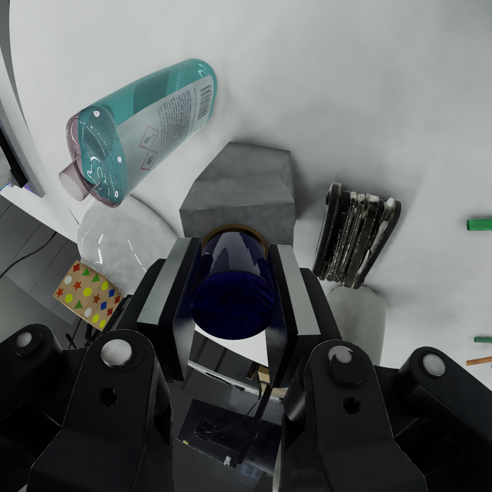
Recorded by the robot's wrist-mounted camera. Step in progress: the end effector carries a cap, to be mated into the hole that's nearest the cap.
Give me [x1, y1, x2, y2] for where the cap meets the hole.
[100, 170, 310, 380]
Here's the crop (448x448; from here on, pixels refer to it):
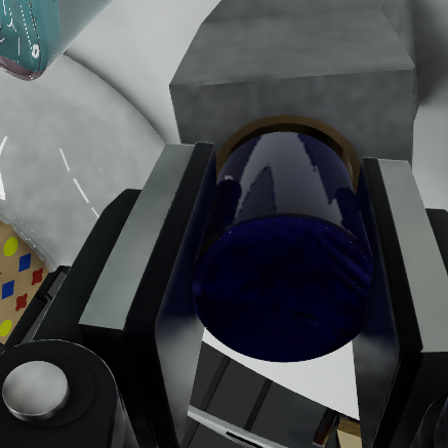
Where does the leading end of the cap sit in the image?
(284,194)
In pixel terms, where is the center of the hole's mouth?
(287,181)
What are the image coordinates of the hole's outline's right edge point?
(352,181)
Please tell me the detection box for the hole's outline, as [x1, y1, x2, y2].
[222, 123, 352, 232]
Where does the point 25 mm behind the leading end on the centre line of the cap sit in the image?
(285,289)
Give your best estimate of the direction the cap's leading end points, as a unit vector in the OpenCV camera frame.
[-0.05, -0.41, 0.91]
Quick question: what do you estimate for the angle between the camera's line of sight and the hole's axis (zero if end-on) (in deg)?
34°
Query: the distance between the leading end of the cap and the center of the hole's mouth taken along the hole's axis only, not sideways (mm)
17 mm
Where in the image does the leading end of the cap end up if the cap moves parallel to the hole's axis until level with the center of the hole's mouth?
(284,142)
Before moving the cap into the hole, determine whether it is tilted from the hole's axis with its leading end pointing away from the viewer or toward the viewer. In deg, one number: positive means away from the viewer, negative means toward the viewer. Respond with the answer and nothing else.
8
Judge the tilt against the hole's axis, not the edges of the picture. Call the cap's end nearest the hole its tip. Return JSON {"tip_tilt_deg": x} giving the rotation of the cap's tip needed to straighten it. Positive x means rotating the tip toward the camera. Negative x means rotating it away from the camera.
{"tip_tilt_deg": 8}
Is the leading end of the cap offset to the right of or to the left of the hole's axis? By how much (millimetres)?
left, 1 mm
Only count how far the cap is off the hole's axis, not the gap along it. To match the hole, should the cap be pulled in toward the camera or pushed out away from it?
Pushed out
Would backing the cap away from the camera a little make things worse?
No
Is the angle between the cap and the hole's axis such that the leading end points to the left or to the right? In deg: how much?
0°
